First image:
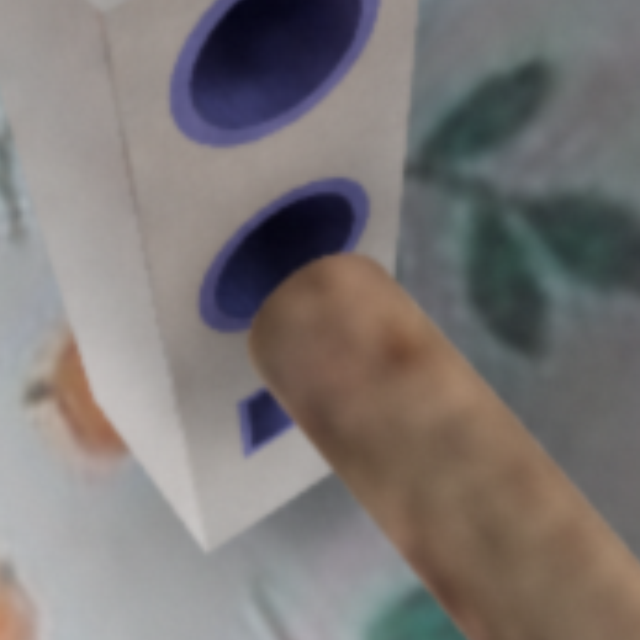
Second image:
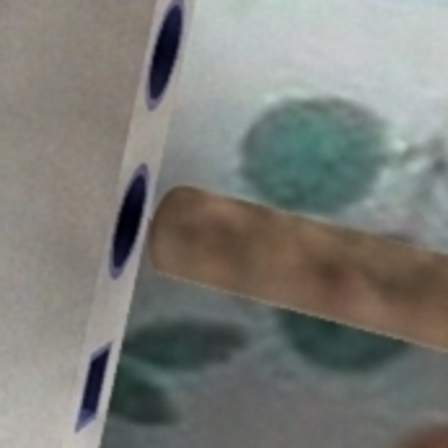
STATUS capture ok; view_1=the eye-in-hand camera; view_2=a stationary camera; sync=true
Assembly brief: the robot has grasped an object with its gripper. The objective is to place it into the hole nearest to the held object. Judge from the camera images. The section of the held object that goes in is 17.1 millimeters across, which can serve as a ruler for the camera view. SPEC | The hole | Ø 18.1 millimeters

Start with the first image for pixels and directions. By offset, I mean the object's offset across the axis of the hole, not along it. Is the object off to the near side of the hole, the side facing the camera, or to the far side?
near
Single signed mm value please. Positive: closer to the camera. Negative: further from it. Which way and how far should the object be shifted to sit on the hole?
-2
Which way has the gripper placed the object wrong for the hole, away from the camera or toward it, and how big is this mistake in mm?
Toward the camera, 2 mm.
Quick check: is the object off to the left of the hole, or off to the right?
It's off to the left.
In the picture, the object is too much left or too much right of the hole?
Too much left
